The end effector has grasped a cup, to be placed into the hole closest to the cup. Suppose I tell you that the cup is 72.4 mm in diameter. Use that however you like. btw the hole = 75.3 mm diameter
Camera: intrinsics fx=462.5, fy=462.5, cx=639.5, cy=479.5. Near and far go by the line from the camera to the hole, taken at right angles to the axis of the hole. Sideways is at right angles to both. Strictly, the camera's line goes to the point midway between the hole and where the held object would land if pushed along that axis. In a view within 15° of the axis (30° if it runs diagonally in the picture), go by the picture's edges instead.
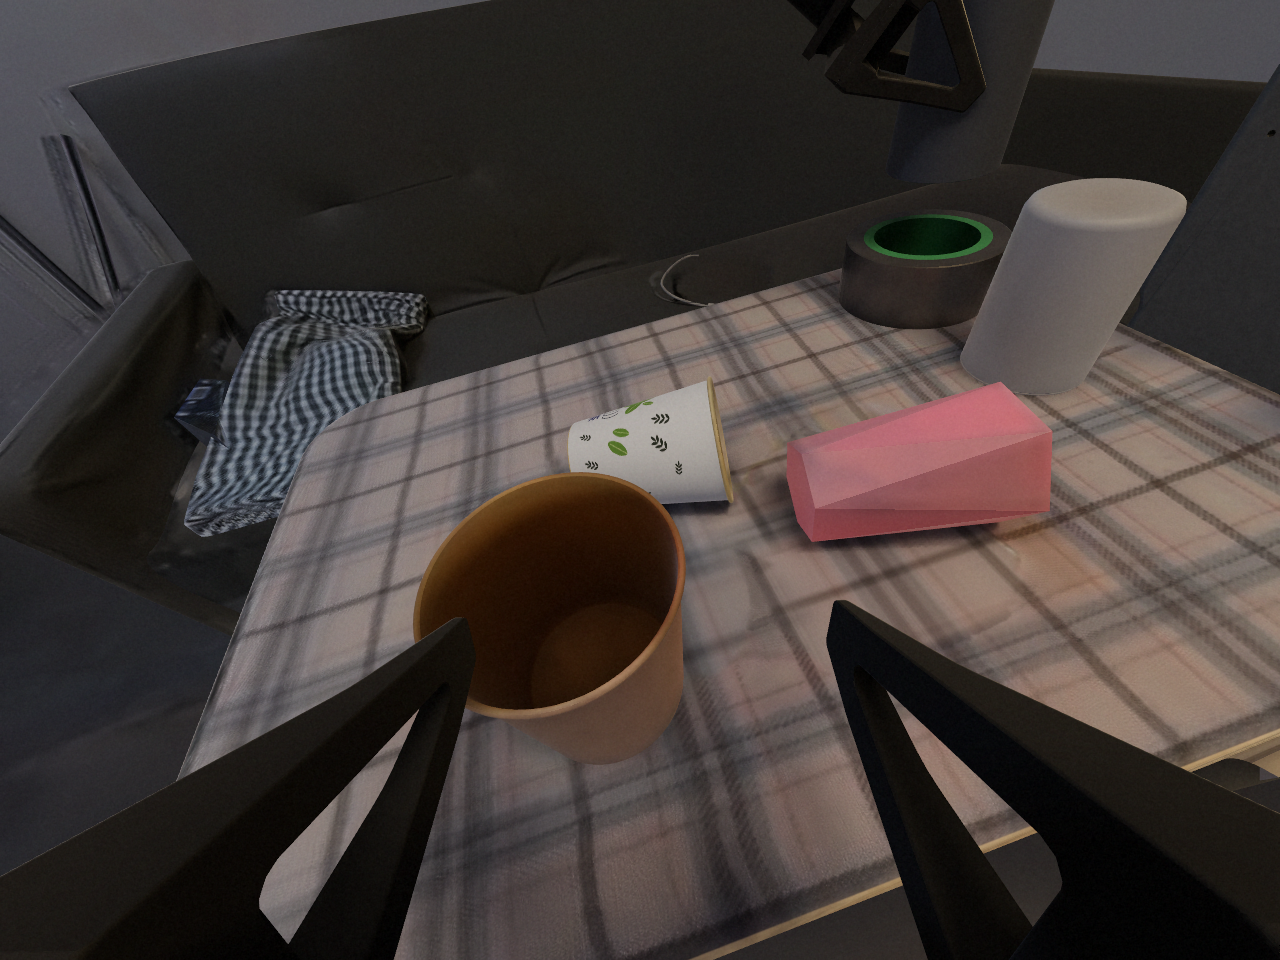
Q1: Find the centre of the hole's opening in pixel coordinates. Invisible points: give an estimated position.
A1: (925, 235)

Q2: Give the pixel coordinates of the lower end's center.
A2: (940, 166)

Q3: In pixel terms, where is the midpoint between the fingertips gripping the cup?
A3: (972, 88)

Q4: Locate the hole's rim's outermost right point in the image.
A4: (981, 236)

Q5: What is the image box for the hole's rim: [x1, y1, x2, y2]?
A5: [873, 217, 981, 255]

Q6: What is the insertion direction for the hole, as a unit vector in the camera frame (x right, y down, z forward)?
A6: [0.15, 0.68, 0.72]

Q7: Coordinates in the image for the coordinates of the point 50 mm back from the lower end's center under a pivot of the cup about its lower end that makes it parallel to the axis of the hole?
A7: (964, 75)

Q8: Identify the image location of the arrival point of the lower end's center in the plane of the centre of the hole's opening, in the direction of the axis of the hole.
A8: (921, 236)

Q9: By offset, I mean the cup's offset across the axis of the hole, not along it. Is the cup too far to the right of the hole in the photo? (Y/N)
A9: N

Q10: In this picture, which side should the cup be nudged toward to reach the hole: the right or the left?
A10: It should be nudged toward the right.
